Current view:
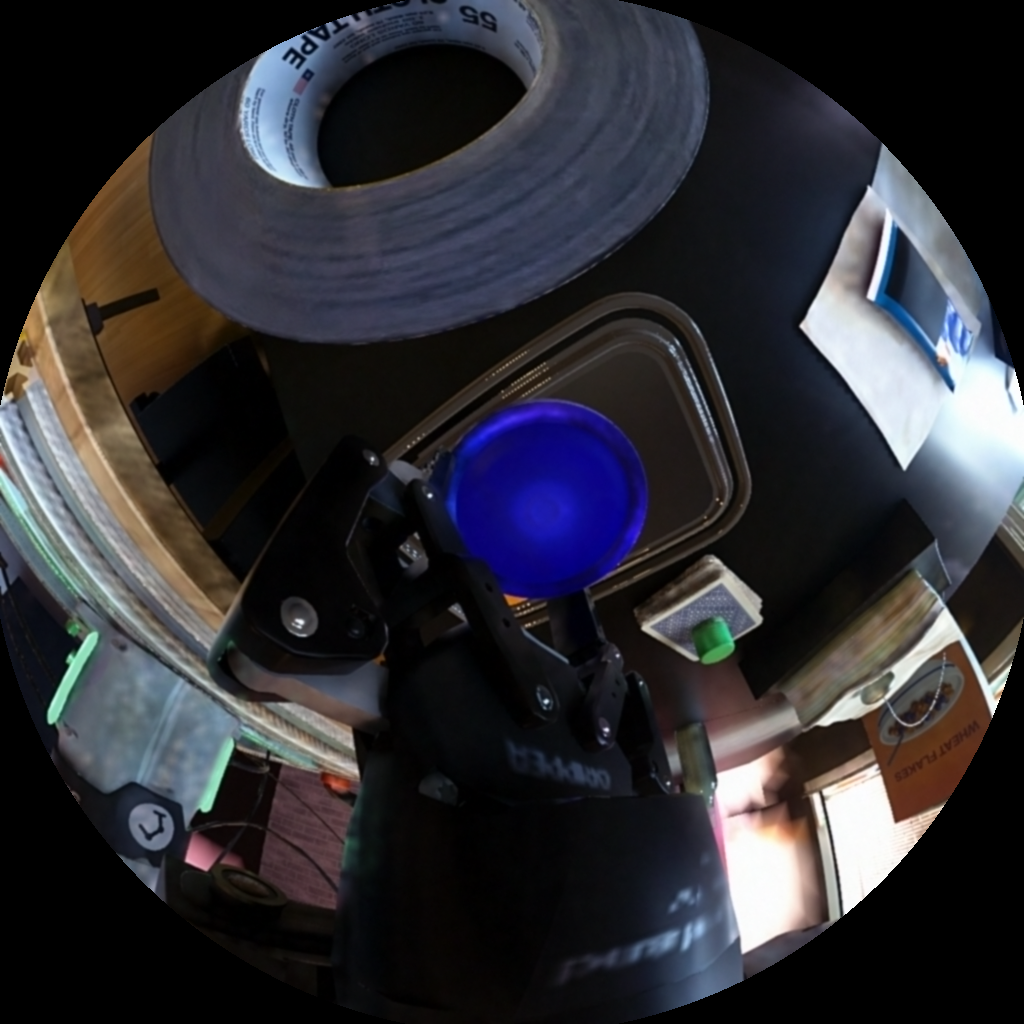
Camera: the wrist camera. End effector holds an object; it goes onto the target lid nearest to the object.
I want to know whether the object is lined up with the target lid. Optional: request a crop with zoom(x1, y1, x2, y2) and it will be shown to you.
zoom(260, 80, 830, 650)
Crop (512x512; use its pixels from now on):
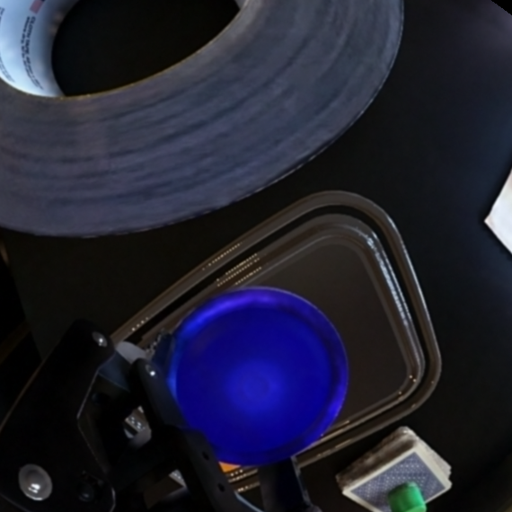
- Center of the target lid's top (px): (265, 386)
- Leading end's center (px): (254, 382)
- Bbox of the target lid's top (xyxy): [95, 218, 419, 484]
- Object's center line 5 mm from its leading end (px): (255, 387)
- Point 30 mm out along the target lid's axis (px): (272, 428)
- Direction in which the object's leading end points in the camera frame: [-0.06, -0.42, 0.91]
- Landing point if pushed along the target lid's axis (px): (252, 368)
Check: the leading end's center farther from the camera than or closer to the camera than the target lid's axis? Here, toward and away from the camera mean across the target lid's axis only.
Closer
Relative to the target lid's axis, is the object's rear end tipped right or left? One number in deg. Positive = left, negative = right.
-6
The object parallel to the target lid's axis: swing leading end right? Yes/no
Yes
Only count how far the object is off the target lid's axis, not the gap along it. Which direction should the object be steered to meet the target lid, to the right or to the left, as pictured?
It should be steered to the right.
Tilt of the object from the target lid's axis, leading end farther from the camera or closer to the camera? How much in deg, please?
Farther, 13 degrees
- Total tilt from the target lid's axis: 14 degrees
